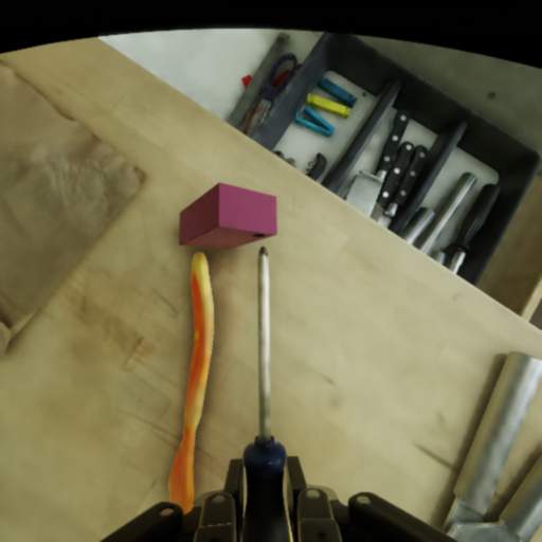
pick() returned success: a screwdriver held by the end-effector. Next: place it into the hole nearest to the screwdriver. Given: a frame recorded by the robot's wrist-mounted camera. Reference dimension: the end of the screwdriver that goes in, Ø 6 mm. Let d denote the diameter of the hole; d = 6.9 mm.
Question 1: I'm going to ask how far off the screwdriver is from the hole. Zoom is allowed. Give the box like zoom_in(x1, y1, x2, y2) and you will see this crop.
zoom_in(190, 210, 300, 320)
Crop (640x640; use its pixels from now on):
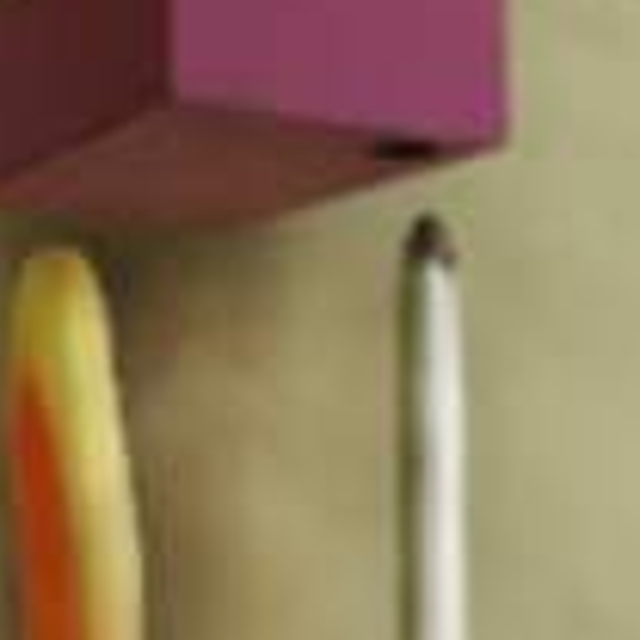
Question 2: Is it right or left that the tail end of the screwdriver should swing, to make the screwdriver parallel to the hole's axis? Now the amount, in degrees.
0°
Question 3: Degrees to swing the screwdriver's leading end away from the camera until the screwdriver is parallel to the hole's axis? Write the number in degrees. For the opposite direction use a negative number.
0
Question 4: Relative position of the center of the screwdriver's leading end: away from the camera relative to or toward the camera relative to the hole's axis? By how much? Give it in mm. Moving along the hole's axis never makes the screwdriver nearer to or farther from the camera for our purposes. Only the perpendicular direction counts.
Unclear from this view: somewhere between 5 mm toward and 6 mm away. A closer look or another angle would help.
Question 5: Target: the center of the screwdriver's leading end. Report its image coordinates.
(427, 214)
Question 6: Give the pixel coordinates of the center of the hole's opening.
(404, 150)
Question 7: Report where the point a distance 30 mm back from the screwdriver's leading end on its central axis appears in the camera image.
(431, 542)
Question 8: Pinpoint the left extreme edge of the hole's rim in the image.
(367, 151)
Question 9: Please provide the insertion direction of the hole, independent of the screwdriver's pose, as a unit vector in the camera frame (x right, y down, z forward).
[-0.01, -1.00, 0.09]
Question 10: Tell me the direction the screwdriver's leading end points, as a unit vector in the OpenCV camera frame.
[-0.01, -1.00, 0.09]
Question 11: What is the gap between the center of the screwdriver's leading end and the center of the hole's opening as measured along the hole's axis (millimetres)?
6 mm
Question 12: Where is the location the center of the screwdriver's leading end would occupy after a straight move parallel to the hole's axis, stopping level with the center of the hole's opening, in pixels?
(427, 145)
